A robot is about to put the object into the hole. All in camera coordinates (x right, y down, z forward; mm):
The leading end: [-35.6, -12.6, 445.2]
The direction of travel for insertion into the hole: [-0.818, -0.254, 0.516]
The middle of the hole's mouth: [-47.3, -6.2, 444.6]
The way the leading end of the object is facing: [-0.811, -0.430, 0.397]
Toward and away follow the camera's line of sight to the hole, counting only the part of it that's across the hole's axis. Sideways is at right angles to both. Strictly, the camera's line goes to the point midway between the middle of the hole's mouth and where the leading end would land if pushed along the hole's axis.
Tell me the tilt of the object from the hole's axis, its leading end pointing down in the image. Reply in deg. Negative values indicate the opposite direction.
-9.7
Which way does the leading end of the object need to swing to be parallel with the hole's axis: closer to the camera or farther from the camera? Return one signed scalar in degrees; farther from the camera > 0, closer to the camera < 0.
7.4
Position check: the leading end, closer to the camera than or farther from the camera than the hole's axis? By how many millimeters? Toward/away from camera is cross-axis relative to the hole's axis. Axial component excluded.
5 mm farther
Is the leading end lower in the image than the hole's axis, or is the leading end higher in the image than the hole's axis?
higher
